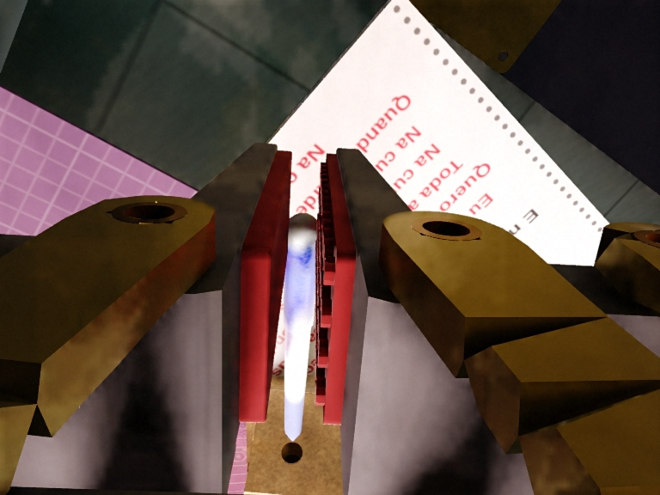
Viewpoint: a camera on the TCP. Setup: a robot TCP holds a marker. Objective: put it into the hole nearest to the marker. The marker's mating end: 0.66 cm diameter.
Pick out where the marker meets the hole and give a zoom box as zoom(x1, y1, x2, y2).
zoom(240, 395, 340, 495)
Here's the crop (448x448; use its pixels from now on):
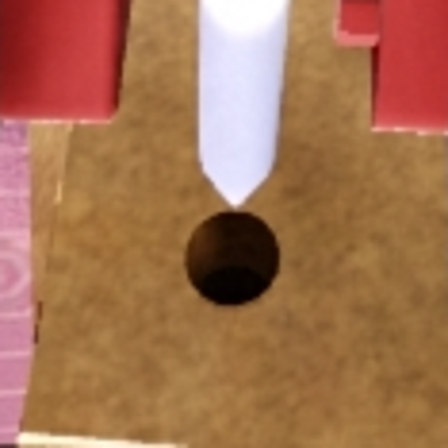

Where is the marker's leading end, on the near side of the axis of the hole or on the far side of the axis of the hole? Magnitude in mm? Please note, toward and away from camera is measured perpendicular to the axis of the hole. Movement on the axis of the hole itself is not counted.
1.3 mm to the far side

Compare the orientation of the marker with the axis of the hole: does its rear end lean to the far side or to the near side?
Near side

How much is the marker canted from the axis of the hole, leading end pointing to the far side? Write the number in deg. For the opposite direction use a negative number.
7.7

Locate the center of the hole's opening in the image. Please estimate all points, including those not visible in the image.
(232, 257)

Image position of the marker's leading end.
(235, 196)

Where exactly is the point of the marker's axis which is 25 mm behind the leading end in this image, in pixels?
(239, 114)

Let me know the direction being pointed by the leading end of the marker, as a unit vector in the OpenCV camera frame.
[-0.07, 0.57, 0.82]

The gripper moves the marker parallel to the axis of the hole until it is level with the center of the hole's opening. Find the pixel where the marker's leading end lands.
(235, 244)
